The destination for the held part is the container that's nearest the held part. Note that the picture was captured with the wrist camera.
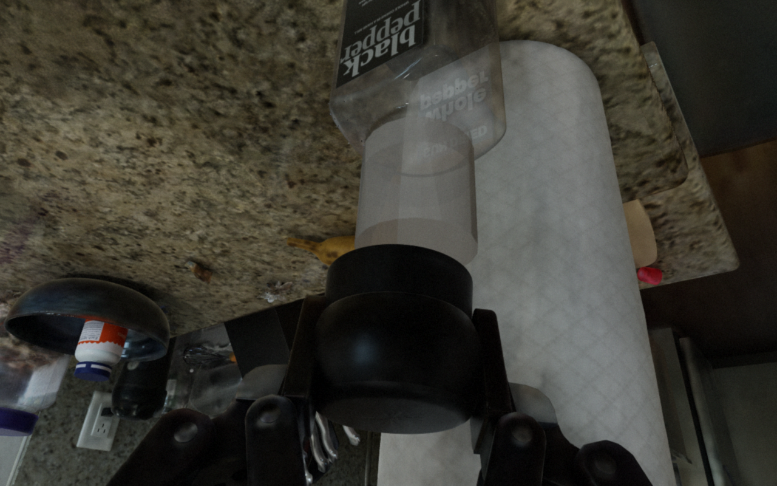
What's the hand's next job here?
Tilt the held part's back end 4 deg farther from the camera, pivoting on its leading end. Shift the held part 5 mm right. Then guide it straight on.
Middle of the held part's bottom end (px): (399, 283)
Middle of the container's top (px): (415, 250)
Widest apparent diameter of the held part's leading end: 146 px
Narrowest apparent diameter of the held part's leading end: 71 px
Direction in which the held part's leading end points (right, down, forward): [0.07, -0.84, 0.55]
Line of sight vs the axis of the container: 62 deg
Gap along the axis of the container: 13 mm
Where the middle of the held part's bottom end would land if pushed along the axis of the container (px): (400, 249)
